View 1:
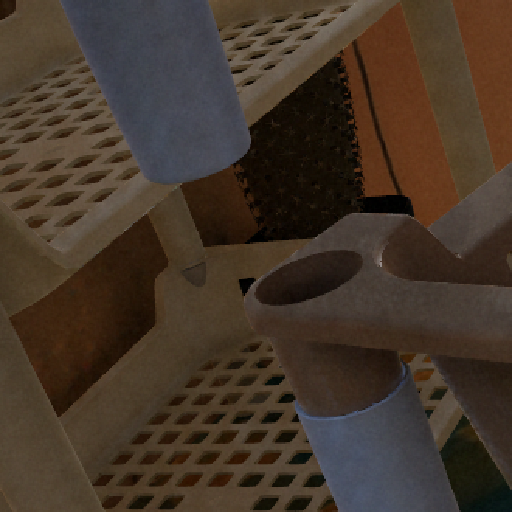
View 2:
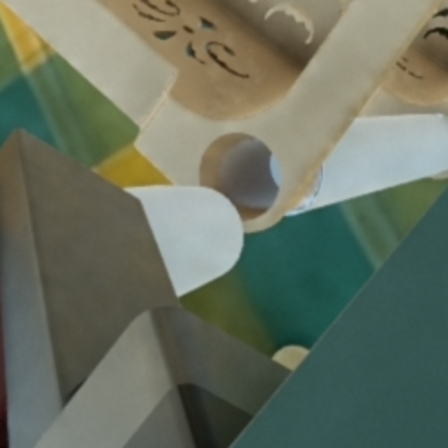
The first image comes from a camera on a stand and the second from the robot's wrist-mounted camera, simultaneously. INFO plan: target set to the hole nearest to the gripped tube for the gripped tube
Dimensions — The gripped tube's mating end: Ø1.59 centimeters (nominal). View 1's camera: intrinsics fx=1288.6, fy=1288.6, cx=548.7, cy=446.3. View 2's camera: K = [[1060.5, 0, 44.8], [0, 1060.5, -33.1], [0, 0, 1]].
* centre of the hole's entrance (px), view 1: (309, 277)
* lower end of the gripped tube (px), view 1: (198, 158)
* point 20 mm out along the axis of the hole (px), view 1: (260, 147)
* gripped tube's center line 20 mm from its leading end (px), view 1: (140, 12)
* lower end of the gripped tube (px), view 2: (200, 232)
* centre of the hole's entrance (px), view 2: (238, 176)
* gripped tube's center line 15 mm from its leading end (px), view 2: (165, 240)
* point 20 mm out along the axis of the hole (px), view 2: (190, 183)
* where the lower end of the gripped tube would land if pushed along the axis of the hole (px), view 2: (252, 220)
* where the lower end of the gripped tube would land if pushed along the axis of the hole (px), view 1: (255, 298)

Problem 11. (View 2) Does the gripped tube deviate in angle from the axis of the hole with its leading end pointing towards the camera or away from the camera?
away

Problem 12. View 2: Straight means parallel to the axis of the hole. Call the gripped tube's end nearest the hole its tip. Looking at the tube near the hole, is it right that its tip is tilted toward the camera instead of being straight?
No

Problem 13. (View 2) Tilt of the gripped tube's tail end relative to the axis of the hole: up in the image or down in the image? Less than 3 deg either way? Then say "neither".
neither

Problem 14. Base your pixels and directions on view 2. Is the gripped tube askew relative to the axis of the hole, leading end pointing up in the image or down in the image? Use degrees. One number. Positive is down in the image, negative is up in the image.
+1

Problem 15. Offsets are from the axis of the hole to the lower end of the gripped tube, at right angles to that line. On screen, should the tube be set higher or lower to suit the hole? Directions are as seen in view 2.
higher

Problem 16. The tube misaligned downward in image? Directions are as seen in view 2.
Yes

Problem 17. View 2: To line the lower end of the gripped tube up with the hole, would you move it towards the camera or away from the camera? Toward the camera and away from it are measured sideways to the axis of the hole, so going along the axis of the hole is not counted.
away

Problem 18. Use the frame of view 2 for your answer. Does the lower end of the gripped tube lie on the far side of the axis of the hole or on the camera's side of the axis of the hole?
camera's side

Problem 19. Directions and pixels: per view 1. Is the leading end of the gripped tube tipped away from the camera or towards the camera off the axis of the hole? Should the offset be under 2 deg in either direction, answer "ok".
away

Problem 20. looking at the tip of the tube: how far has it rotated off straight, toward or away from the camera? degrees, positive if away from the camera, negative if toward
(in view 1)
+5°
